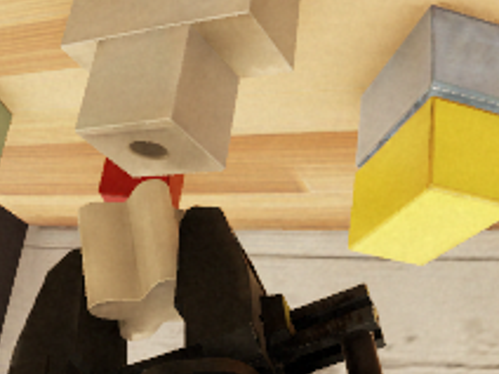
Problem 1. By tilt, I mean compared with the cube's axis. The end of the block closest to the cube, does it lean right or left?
It leans left.
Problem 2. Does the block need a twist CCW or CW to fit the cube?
It needs a 7° twist CCW.
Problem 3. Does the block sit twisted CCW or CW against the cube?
It sits twisted 7° CW.
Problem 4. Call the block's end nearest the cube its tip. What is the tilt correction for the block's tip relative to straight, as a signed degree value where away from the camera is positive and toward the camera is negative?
-17°
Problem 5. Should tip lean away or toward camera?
toward
